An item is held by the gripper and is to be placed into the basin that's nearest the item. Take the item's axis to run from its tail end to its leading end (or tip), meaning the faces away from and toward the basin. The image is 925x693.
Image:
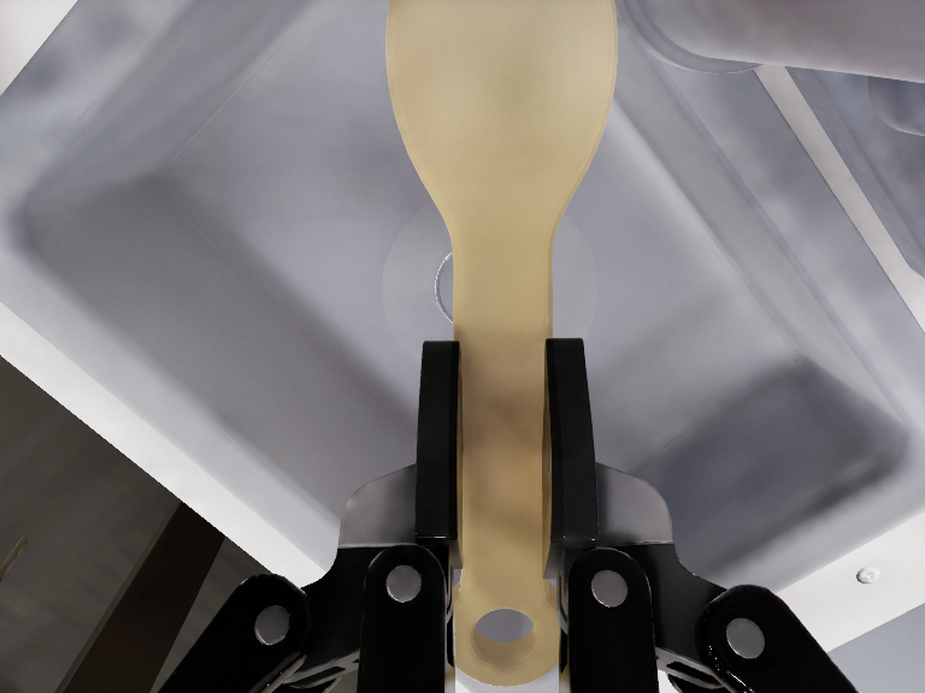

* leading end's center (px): [499, 333]
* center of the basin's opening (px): [491, 351]
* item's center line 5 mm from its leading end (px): [500, 340]
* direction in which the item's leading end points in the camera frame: [0.03, -0.28, 0.96]
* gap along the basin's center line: 46.8 mm
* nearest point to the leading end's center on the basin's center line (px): [496, 443]
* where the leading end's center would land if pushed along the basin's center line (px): [493, 262]
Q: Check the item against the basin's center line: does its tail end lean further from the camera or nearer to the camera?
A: nearer
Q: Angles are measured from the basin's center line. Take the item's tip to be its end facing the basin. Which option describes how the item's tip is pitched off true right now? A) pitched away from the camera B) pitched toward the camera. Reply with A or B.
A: A
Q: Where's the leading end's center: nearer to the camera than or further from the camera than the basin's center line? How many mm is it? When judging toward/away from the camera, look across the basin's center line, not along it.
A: 25.7 mm nearer
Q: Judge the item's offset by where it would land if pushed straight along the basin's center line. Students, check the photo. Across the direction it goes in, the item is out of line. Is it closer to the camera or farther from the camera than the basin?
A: Closer
